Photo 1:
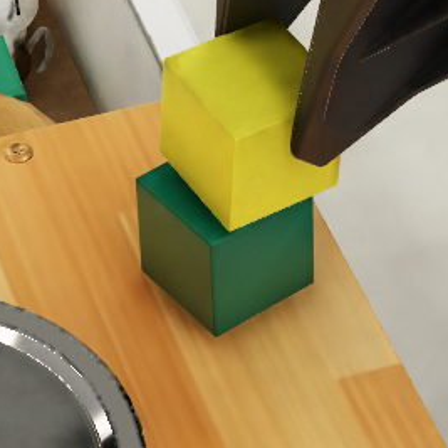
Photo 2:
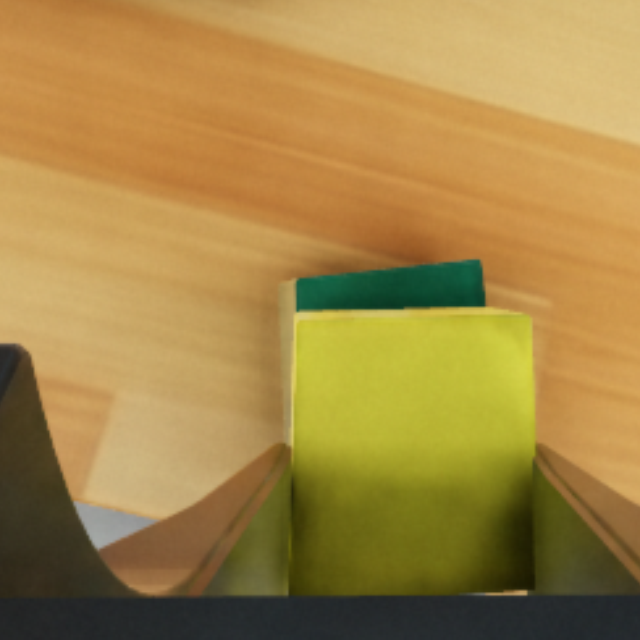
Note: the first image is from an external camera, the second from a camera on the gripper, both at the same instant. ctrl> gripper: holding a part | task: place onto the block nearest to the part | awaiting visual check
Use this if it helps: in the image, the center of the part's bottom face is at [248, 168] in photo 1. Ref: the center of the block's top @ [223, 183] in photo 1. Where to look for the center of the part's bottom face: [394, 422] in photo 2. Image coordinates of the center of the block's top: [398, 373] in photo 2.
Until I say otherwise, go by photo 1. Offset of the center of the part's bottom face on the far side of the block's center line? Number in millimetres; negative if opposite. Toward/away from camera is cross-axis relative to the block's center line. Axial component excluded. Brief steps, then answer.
Leading end at [248, 168], block at [223, 183]
Gap along the axis ≈ 2.0 mm
Pushed straight on, it lands at [248, 175]
Its miss has a component of 6.9 px away from the camera
Scale that way ≈ 2.97 px/mm
Offset = 6.9 / 2.97 = 2.3 mm
Final answer: 2.3
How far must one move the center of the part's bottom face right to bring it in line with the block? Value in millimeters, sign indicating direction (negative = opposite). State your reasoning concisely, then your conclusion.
Leading end at [248, 168], block at [223, 183]
Gap along the axis ≈ 2.0 mm
Pushed straight on, it lands at [248, 175]
Its miss has a component of 25.2 px right
Scale that way ≈ 4.44 px/mm
Offset = 25.2 / 4.44 = 5.7 mm
Final answer: -5.7
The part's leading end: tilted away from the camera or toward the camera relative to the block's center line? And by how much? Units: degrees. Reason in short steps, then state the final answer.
If it were straight, the part would be seen about 48° from end-on
It's seen about 45° from end-on
Its rear end leans 48 - 45 = 3° toward the camera, so its leading end points away from the camera
Final answer: away, 3°
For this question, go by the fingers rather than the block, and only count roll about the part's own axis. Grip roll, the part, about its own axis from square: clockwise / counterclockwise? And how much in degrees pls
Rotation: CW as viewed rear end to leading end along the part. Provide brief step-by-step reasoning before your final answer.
Across its leading end, its midline runs from [193, 192] to [302, 145]
Square in the fingers, that would run from [192, 191] to [303, 146]
So it's rolled about 1° counterclockwise
Final answer: counterclockwise, 1°
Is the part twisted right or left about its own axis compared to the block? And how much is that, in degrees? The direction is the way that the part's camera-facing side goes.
left, 4°
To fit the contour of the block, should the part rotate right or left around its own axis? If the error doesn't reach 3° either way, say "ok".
right
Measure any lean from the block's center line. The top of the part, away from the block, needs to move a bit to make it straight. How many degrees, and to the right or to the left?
4° to the left
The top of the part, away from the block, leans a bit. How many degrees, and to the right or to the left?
4° to the right
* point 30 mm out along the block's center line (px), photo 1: [220, 80]
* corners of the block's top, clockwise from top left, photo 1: [132, 176], [236, 123], [315, 190], [210, 245]
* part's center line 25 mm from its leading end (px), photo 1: [254, 87]
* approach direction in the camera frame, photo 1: [0.02, 0.76, 0.65]
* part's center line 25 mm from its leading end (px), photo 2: [413, 448]
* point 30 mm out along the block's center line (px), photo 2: [442, 386]
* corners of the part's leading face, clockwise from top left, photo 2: [294, 311], [492, 306], [499, 537], [286, 548]
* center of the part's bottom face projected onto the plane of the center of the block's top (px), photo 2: [392, 420]
